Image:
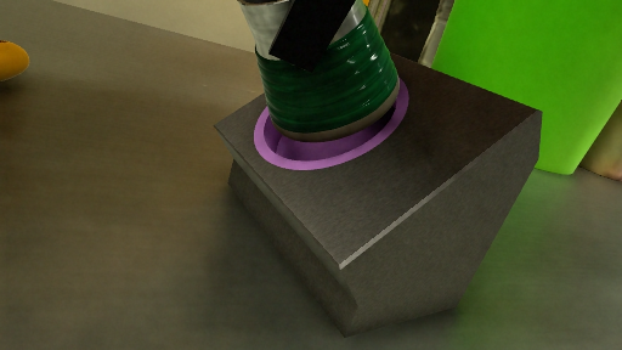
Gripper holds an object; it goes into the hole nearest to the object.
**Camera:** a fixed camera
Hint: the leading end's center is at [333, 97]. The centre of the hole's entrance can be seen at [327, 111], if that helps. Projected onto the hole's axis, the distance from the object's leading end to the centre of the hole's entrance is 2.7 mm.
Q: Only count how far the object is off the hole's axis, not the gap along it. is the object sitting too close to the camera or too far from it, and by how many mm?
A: too far from the camera, 4.3 mm
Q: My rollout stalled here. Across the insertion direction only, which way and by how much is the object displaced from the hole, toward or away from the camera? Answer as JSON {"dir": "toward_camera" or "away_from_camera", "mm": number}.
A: {"dir": "away_from_camera", "mm": 4.3}
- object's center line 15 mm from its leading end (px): [323, 68]
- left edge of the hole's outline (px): [263, 135]
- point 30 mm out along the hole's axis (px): [305, 51]
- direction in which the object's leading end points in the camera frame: [0.30, 0.68, 0.67]
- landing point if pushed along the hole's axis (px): [335, 102]
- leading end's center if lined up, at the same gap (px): [325, 106]
